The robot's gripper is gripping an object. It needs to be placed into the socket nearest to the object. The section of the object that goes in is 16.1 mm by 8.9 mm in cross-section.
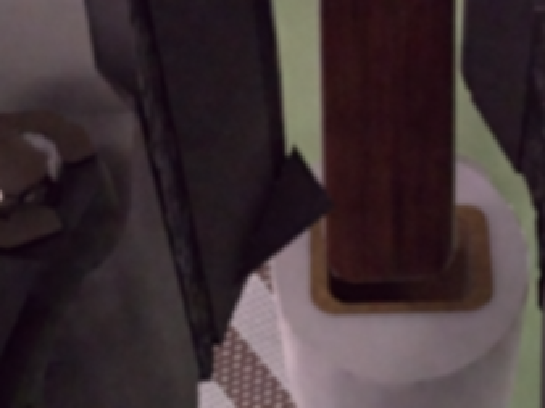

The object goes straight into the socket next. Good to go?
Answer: Not yet. Tilt the object's tail end 8° toward the viewer, pivoting on its leading end. Turn it 3° clockwise, as seen from its tail end. Move the object 1.5 mm to the right and 8.1 mm away from the viewer. Then guide it straight in.
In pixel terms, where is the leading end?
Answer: [388, 256]
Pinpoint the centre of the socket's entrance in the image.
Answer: [400, 258]
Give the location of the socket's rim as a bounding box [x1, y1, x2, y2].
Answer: [326, 214, 477, 305]
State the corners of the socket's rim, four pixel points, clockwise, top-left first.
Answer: [326, 218], [469, 214], [477, 300], [327, 305]
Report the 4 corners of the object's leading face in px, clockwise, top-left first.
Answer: [333, 232], [438, 225], [445, 280], [337, 288]
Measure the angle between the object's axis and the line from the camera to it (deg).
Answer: 36°
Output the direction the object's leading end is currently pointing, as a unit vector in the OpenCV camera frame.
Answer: [0.03, 0.74, 0.67]
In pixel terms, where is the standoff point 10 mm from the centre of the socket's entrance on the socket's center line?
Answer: [399, 223]
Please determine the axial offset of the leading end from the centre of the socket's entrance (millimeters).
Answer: 16.5 mm
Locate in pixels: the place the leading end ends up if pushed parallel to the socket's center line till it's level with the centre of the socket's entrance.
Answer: [389, 313]
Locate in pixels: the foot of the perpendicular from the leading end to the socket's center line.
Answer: [399, 198]
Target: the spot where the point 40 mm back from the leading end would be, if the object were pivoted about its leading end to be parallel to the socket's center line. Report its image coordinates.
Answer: [384, 75]
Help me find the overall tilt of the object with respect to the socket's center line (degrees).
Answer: 8°
